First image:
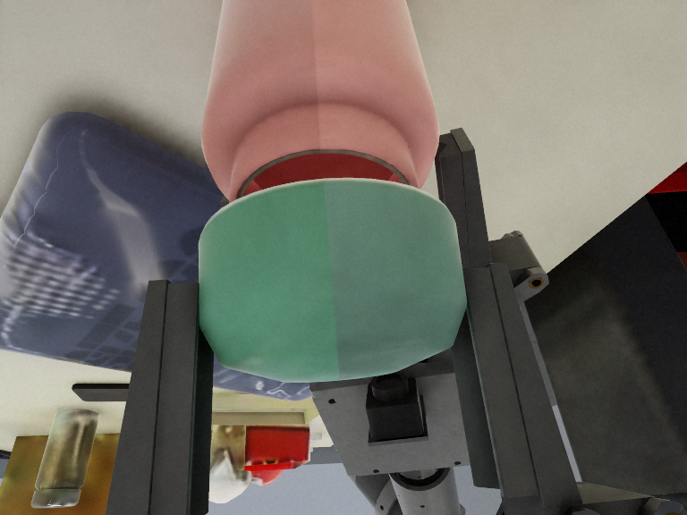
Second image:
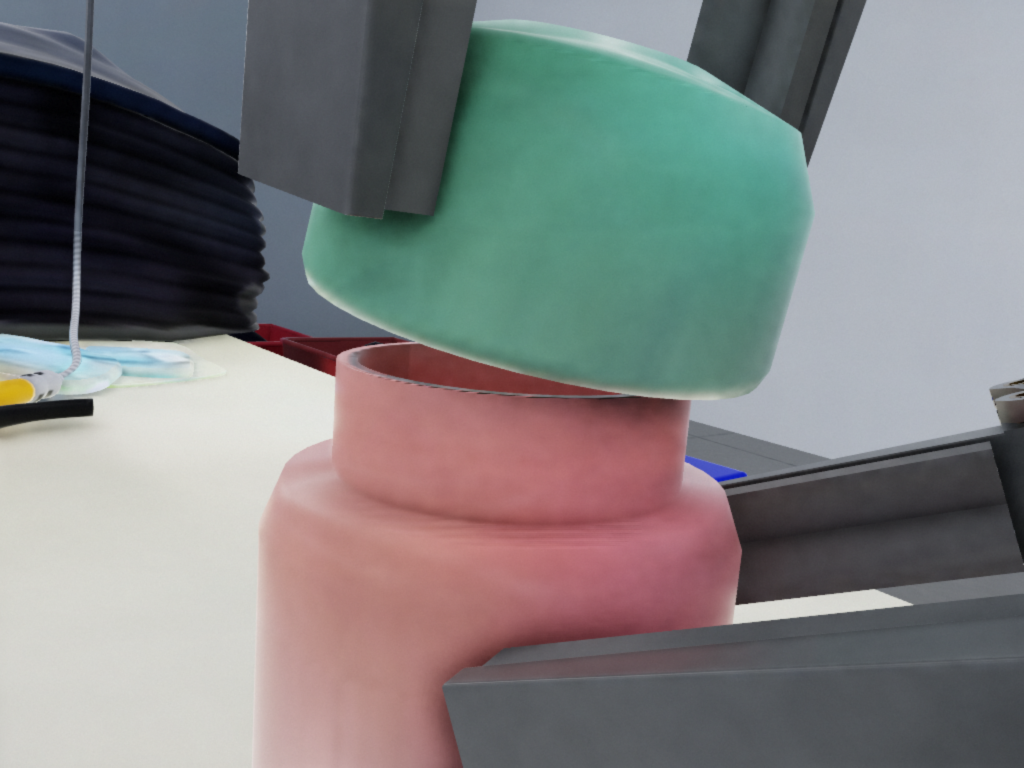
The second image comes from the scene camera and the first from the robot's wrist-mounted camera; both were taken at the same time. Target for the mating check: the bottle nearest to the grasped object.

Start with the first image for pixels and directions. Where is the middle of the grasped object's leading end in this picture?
(328, 239)

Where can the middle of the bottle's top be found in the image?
(325, 212)

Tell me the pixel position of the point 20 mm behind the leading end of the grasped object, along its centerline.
(333, 303)

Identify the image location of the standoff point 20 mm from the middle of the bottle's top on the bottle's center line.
(328, 268)

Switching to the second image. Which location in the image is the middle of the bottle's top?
(516, 365)

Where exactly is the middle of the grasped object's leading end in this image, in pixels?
(537, 317)

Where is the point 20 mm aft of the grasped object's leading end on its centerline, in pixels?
(570, 190)

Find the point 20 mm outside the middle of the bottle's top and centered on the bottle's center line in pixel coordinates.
(526, 238)

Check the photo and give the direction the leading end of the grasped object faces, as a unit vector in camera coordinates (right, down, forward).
[-0.24, 0.93, 0.27]

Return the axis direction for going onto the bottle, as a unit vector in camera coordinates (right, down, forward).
[-0.08, 0.98, 0.16]

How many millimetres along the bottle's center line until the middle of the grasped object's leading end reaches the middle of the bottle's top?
8 mm

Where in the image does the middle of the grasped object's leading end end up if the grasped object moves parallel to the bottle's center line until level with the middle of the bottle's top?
(533, 368)

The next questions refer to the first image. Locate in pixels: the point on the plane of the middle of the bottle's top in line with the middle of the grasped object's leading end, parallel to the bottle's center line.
(327, 218)

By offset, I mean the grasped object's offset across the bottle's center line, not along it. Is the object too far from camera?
Yes

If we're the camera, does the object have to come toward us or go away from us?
toward us

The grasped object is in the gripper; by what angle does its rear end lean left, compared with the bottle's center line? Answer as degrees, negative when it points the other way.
-1

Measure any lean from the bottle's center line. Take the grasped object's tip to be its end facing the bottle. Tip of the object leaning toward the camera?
Yes
